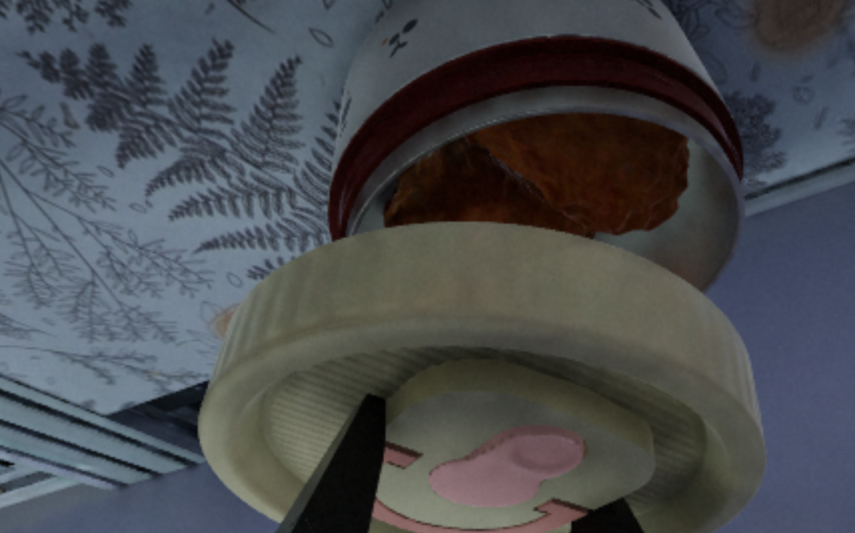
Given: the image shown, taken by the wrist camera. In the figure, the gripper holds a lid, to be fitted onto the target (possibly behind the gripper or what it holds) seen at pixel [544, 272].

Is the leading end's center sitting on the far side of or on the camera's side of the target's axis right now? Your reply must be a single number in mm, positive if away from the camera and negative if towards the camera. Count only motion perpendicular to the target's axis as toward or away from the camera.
-7

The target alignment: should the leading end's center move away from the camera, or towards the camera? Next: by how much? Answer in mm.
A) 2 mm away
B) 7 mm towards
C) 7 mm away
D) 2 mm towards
C

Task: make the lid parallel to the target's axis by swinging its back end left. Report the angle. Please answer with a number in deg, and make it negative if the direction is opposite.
-9

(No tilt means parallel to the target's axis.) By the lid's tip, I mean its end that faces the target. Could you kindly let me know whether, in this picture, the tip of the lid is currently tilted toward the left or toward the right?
The tip is tilted toward the right.

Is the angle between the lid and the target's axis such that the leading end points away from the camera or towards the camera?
Away

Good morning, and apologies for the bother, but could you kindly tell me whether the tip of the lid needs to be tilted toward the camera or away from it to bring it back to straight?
Toward

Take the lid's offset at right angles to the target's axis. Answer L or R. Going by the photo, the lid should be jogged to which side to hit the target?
R
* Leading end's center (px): x=486, y=410
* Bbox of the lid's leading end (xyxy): [226, 220, 751, 509]
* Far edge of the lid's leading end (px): x=508, y=509
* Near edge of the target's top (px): x=533, y=108
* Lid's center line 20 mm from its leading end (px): x=480, y=490
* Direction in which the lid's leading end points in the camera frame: [0.05, -0.80, 0.60]
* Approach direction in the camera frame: [-0.11, -0.85, 0.52]

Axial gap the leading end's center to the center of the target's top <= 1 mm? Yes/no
No
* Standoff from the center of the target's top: 43 mm
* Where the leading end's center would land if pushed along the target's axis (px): x=470, y=268
